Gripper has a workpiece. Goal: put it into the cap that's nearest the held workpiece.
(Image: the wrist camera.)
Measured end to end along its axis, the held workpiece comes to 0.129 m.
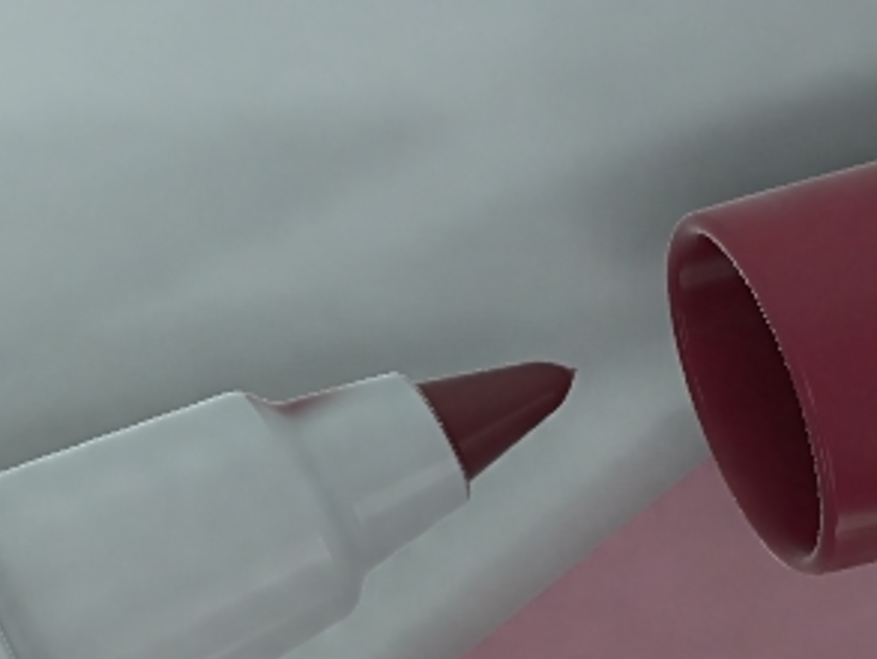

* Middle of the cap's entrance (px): [740, 395]
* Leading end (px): [576, 369]
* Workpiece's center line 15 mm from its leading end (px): [229, 531]
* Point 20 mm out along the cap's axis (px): [246, 526]
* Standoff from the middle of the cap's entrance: 6.1 mm
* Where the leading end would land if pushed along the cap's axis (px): [739, 324]
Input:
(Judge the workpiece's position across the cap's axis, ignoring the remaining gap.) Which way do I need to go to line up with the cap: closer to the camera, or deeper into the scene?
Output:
Deeper into the scene.
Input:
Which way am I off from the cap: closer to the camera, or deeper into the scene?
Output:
Closer to the camera.
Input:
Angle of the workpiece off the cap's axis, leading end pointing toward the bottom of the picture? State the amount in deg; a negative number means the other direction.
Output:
-10
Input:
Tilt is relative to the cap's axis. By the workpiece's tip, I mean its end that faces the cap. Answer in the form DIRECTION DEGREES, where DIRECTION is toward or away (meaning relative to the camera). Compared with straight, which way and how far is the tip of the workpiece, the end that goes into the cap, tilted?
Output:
away 2
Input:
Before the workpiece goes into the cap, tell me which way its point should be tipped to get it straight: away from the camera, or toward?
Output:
Toward
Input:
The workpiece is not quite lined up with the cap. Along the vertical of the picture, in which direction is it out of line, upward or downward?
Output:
Upward
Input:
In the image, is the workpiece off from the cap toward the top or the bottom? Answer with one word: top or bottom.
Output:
top
